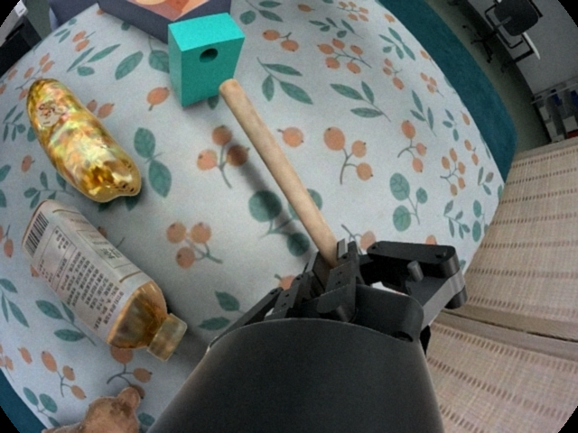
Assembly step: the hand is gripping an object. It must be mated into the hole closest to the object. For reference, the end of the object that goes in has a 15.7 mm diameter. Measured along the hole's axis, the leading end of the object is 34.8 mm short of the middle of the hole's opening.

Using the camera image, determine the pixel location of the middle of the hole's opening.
(208, 55)

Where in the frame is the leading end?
(225, 82)

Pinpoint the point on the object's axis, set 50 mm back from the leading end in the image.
(259, 135)

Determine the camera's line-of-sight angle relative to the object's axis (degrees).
64.3°

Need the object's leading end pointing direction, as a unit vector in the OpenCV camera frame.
[-0.53, -0.83, -0.17]

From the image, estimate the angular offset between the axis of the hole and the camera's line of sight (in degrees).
49.6°

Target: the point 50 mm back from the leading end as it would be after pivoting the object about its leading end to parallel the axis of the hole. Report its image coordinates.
(256, 135)

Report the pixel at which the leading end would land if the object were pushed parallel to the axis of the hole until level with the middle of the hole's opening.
(208, 54)

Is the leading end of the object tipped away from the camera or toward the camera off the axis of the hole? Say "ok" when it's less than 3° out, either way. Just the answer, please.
Toward

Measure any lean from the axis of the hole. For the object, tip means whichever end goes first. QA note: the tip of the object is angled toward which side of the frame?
Left

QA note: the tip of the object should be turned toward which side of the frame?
Right
